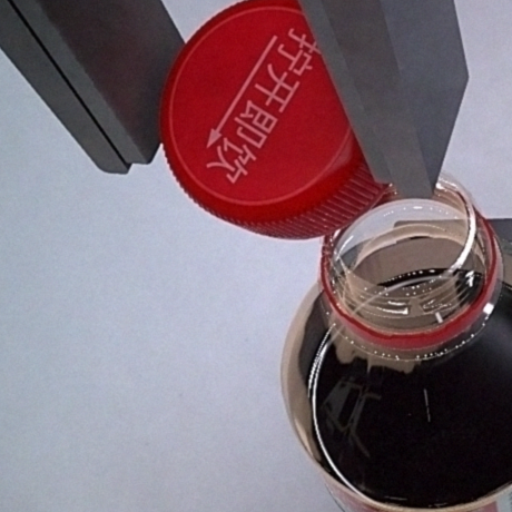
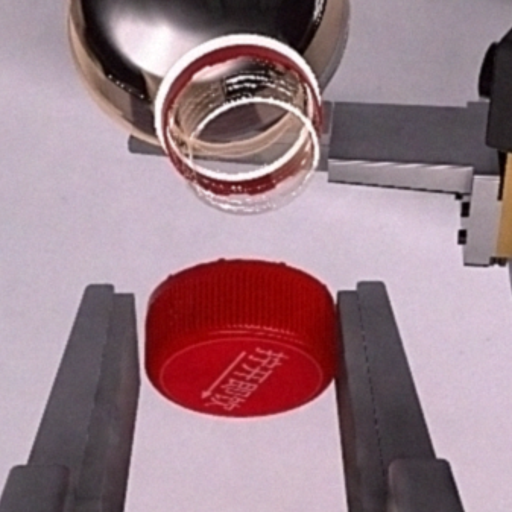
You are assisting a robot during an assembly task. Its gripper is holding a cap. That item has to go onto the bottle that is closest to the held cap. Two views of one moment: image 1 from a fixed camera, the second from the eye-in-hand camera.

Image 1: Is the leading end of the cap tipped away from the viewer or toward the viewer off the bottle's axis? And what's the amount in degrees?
15° away
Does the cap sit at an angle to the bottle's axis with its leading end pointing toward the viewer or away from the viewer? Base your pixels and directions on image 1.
Away
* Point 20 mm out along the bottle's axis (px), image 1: (385, 160)
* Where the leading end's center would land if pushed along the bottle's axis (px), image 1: (345, 252)
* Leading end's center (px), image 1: (303, 129)
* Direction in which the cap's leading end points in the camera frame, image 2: [-0.02, -0.83, 0.56]
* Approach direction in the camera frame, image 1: [0.03, 0.48, 0.88]
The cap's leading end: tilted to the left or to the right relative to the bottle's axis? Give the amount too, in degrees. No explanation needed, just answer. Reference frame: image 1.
17° right
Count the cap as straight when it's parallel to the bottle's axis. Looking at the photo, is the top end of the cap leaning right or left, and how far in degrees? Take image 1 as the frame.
Left, 17°
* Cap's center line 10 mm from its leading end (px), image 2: (241, 364)
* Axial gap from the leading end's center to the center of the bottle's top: 36 mm
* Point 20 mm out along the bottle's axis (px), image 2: (271, 218)
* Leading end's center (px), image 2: (241, 308)
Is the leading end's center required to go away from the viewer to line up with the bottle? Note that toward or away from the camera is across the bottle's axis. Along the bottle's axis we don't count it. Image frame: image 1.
Yes
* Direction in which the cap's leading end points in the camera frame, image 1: [0.25, 0.16, 0.96]
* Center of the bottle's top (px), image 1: (400, 226)
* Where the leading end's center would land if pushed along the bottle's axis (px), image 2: (212, 191)
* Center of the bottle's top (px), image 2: (252, 157)
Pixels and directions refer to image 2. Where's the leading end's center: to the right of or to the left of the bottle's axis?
Left
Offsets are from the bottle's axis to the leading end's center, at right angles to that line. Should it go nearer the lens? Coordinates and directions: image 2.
Yes
